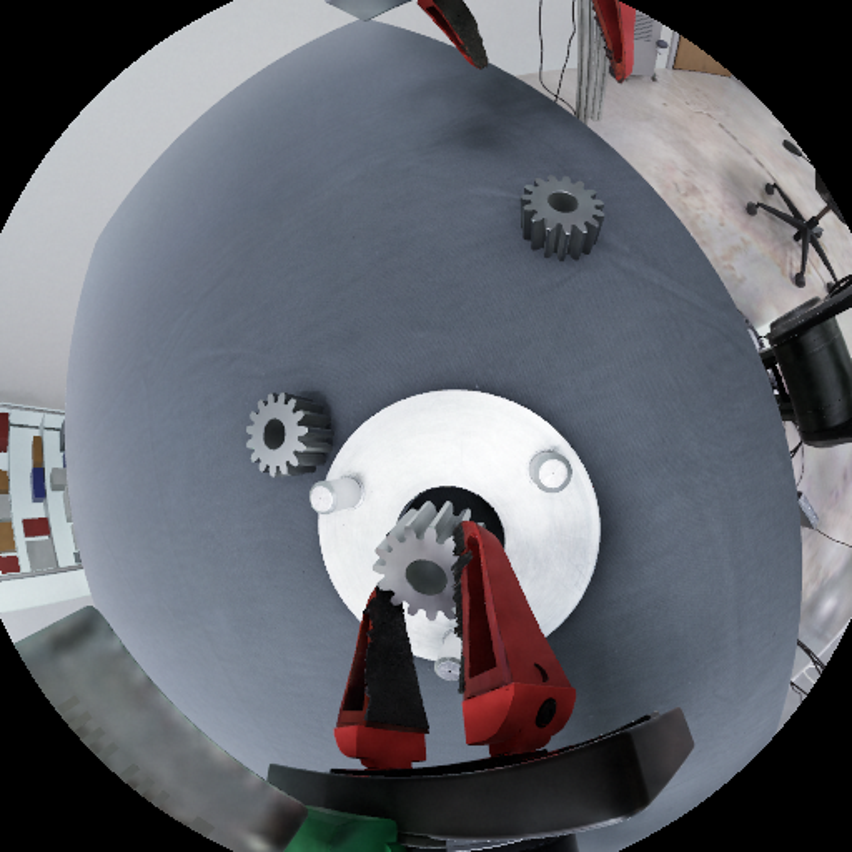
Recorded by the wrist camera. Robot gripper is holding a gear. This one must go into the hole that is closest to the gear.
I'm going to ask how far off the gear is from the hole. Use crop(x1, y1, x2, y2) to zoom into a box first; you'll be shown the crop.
crop(330, 430, 530, 630)
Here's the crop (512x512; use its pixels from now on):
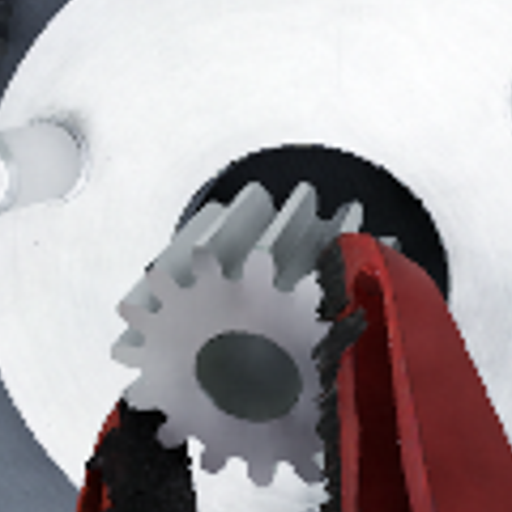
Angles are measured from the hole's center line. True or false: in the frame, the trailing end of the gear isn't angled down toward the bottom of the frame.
False
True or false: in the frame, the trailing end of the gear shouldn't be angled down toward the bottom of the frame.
True
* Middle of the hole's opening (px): [304, 285]
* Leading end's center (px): [291, 297]
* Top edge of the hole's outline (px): [305, 144]
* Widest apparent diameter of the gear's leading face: 252 px
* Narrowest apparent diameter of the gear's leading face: 211 px
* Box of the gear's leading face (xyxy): [174, 182, 418, 400]
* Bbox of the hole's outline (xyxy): [168, 145, 448, 412]
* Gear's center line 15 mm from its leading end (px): [267, 342]
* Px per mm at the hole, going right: 5.6
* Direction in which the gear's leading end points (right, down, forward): [0.29, -0.12, 0.95]
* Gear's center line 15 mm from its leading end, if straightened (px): [270, 325]
